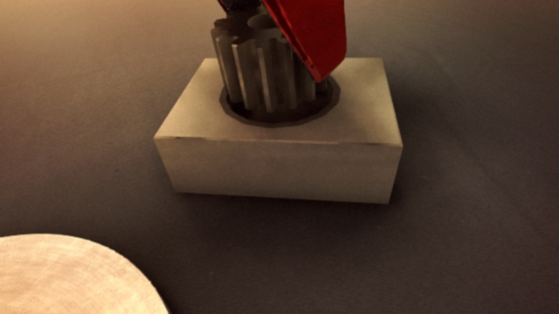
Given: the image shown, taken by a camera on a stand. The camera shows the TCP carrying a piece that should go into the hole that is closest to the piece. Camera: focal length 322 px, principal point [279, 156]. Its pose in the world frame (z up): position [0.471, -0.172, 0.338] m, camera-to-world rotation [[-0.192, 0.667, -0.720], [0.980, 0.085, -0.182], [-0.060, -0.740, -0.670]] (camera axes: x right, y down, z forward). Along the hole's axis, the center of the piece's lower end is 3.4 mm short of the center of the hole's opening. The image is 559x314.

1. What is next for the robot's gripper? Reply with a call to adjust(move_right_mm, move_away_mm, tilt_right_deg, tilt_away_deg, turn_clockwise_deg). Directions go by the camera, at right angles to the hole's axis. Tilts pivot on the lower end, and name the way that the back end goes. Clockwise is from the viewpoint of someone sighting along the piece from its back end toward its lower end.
adjust(0.8, -1.9, 3, 1, 0)
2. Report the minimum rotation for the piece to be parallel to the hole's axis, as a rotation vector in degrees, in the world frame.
[-2, -2, 0]
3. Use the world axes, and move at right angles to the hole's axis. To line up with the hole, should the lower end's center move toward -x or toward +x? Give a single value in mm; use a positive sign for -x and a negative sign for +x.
-1.7
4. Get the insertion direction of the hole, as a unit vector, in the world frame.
[0.00, 0.00, -1.00]
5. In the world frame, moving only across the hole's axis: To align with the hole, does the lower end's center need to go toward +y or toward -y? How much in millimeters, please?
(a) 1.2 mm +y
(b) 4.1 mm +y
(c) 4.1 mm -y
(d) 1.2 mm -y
a
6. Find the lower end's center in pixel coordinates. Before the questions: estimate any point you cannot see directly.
[276, 82]
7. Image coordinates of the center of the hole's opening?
[279, 91]
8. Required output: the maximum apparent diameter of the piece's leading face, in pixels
104 px
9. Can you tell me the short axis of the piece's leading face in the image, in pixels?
54 px
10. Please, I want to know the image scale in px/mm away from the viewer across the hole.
1.3
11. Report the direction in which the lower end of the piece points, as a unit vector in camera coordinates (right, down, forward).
[0.10, 0.72, 0.69]
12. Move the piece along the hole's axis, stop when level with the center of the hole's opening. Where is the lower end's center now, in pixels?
[277, 89]
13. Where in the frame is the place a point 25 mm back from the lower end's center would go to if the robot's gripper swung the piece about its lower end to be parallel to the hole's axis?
[272, 19]
